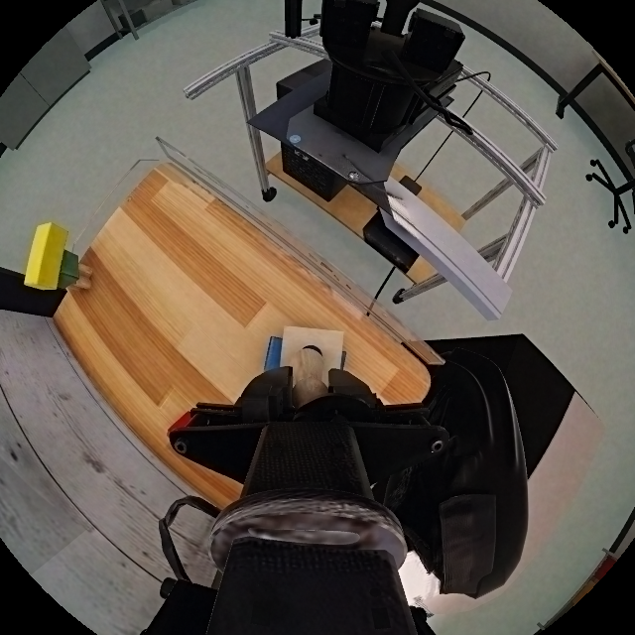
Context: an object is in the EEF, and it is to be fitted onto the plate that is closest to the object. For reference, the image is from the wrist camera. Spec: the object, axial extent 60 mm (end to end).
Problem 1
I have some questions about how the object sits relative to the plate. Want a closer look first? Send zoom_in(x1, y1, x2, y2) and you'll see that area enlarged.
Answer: zoom_in(250, 320, 370, 440)
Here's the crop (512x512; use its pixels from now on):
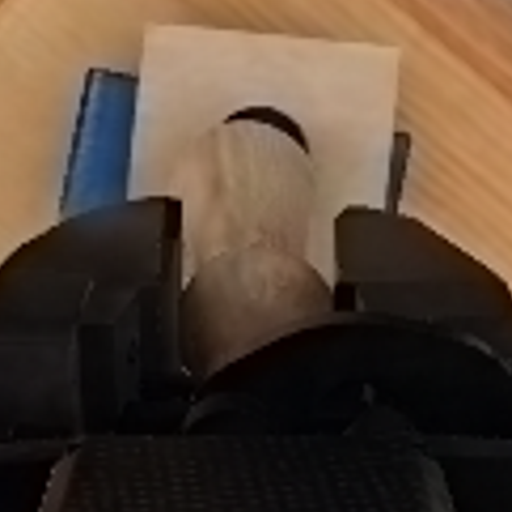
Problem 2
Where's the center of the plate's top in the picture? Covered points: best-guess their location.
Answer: (261, 158)
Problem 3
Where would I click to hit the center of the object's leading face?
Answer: (242, 190)
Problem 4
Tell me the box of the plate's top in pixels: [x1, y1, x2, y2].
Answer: [118, 18, 402, 294]
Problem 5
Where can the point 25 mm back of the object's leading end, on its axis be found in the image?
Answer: (248, 249)
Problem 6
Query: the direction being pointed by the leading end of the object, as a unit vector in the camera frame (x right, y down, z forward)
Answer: [-0.07, -0.16, 0.99]
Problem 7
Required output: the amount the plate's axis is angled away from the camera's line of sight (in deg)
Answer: 3
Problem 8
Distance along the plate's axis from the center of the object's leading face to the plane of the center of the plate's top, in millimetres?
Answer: Unclear when looking along the axis: roughly 5 to 26 mm. A side view would help.
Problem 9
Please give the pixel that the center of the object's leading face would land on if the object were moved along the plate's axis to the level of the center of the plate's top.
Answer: (241, 185)
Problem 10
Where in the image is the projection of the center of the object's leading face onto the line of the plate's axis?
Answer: (264, 161)
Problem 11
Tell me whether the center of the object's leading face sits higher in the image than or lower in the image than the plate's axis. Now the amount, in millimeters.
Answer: 4.6 mm lower
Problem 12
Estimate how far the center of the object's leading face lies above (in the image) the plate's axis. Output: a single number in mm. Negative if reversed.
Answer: -4.6
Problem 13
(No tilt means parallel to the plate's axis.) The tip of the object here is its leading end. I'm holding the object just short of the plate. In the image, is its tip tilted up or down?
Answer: Up
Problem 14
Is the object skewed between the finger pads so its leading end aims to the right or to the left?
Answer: Left
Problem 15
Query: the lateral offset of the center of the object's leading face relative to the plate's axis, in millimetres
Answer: 5.8
